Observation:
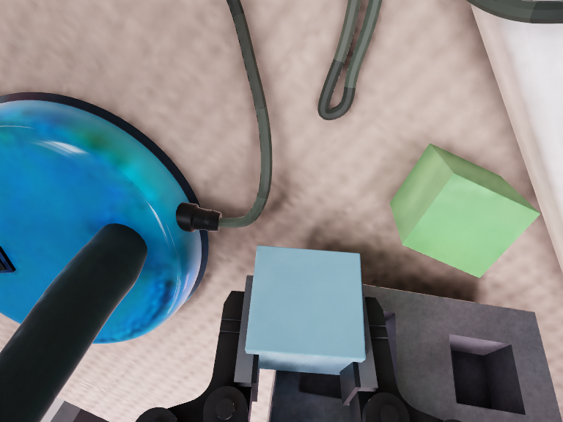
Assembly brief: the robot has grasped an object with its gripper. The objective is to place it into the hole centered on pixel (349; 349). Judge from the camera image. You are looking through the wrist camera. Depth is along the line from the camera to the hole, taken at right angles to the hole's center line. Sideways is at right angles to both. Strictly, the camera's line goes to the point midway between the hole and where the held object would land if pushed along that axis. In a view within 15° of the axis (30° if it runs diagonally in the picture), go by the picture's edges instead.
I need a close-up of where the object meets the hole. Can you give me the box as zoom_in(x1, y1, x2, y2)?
zoom_in(130, 92, 460, 422)
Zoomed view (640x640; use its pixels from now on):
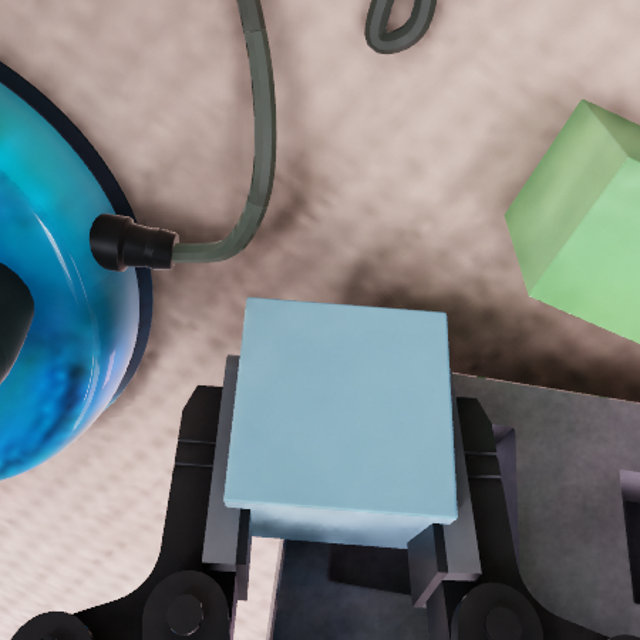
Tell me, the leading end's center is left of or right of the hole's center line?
Left
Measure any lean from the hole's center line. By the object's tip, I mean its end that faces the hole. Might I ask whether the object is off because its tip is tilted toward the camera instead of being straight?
No
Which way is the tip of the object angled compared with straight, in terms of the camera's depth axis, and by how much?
Away from the camera, 3°
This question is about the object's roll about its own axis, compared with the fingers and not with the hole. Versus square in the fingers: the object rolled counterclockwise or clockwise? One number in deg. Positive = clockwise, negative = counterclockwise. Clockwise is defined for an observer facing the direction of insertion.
2
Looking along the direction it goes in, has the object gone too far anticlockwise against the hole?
Yes
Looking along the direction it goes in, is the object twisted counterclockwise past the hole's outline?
Yes.
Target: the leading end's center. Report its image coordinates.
(327, 452)
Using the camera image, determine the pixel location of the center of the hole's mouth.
(427, 499)
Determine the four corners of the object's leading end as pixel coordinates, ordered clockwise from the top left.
(251, 366), (411, 379), (414, 549), (233, 535)
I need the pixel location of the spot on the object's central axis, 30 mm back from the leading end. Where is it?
(343, 411)
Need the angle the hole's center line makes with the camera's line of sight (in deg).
18 deg
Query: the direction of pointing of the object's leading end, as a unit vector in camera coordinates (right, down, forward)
[-0.05, 0.51, 0.86]
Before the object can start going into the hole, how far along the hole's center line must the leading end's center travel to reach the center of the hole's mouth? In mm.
4 mm
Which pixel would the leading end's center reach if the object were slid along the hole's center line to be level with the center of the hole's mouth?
(326, 457)
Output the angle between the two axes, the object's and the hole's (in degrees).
3 deg
